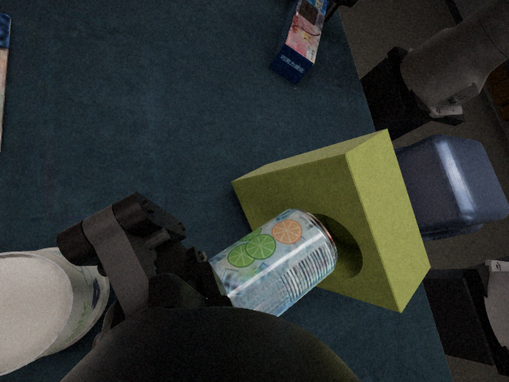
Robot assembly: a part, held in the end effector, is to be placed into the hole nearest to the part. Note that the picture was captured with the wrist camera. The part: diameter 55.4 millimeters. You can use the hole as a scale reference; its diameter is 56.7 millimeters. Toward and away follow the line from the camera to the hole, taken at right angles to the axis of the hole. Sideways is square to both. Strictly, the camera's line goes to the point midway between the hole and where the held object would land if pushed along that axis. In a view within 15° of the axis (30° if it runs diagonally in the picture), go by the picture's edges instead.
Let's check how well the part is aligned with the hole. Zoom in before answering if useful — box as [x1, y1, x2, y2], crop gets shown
[190, 180, 390, 380]
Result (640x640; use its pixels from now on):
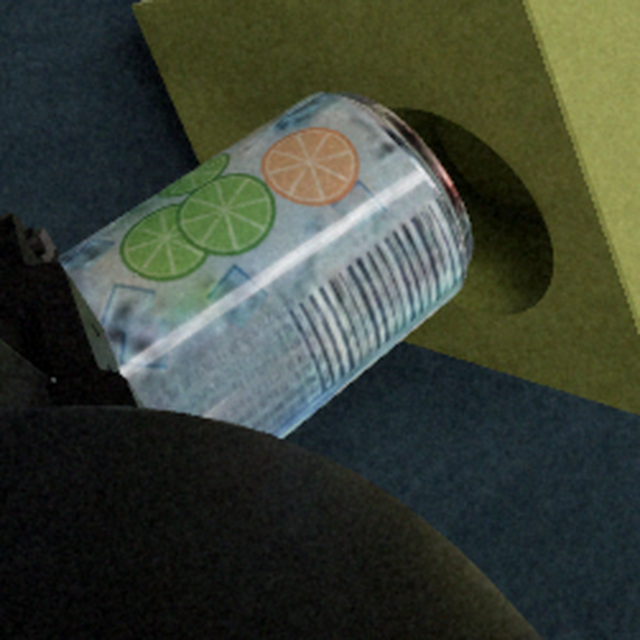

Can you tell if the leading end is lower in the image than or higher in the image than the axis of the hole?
higher

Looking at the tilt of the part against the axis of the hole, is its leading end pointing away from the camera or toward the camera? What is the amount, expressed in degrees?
toward, 11°

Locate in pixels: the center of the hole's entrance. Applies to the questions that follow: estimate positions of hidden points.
(440,212)

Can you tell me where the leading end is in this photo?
(391,181)

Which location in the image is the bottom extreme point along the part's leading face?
(463,270)

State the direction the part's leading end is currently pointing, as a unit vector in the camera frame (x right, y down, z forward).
[0.81, -0.47, 0.35]

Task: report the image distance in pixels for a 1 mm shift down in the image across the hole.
4.4

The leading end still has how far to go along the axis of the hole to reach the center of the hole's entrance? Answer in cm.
0.81 cm

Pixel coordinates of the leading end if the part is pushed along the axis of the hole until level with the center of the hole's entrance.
(412,164)

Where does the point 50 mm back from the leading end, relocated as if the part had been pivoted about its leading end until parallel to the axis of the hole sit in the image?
(240,304)

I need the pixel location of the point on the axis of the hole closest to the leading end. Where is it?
(420,230)
